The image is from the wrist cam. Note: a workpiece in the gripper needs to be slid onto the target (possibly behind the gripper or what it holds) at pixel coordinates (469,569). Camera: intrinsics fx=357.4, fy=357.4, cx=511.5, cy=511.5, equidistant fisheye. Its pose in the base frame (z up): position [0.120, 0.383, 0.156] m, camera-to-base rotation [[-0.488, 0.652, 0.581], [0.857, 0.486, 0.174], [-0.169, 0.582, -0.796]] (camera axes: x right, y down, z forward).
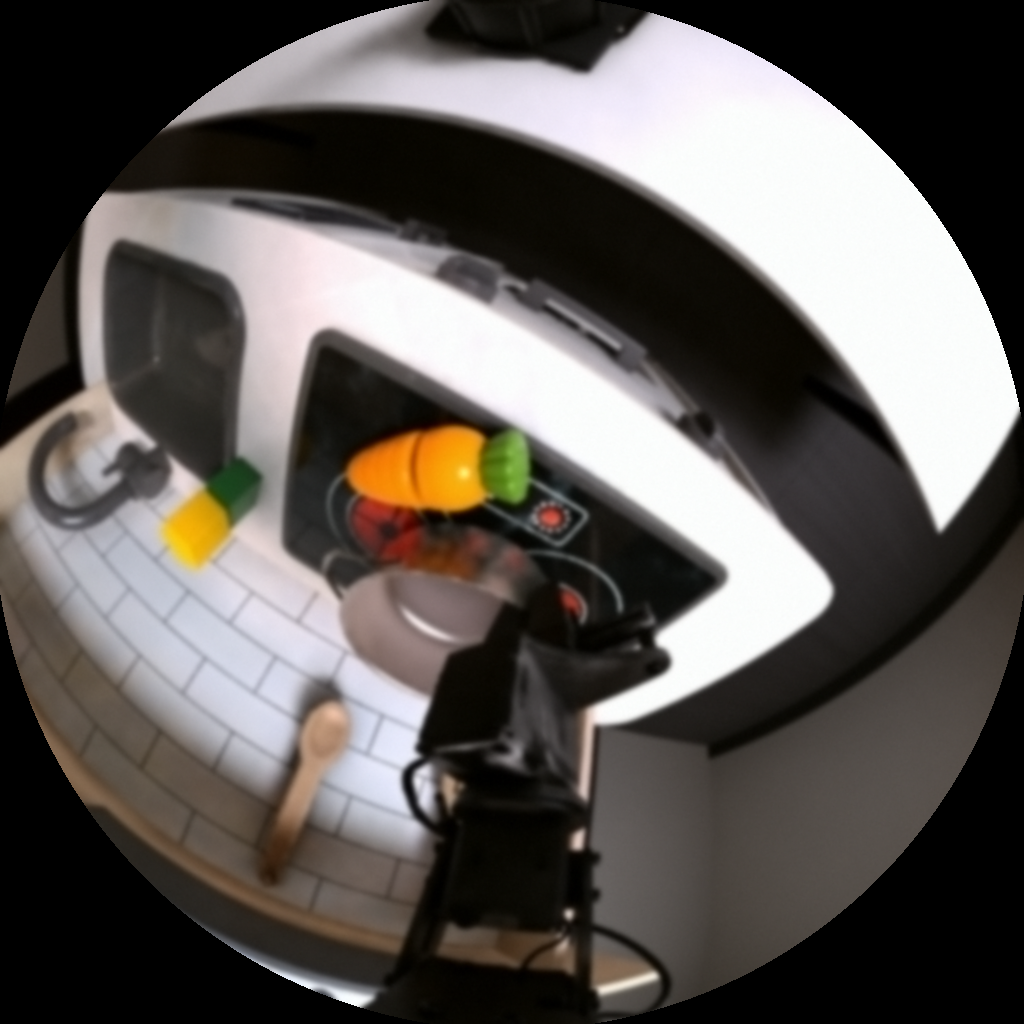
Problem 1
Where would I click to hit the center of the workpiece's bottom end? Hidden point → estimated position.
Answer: (464,590)
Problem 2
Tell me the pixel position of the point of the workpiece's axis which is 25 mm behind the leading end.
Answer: (455,619)
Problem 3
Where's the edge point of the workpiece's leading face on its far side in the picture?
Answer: (449,634)
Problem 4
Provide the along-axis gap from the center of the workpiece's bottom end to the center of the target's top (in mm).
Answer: 10
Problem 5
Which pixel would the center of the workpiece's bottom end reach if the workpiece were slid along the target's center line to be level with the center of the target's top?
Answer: (468,578)
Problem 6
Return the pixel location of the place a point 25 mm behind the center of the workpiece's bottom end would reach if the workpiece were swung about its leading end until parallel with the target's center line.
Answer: (453,621)
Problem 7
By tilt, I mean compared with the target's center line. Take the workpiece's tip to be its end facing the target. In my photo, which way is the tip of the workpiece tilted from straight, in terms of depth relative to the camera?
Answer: Away from the camera
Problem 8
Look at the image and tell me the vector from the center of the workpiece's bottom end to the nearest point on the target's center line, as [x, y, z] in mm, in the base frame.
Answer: [-8.0, -3.4, 0.0]
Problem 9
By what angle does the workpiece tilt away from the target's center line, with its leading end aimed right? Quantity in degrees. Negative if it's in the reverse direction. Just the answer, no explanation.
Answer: -1
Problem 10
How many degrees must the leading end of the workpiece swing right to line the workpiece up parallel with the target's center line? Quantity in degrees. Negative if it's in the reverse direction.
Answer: 1
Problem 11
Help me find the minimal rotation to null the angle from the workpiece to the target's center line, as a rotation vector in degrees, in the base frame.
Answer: [0, 5, 0]
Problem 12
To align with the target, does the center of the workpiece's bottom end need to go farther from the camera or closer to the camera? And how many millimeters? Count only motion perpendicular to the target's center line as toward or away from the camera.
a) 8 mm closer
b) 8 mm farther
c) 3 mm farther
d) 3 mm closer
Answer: a
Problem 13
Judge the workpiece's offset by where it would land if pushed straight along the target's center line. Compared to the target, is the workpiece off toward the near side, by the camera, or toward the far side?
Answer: Toward the far side, 8 mm.
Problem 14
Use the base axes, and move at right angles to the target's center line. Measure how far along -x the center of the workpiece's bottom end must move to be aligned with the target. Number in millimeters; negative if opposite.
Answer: 8
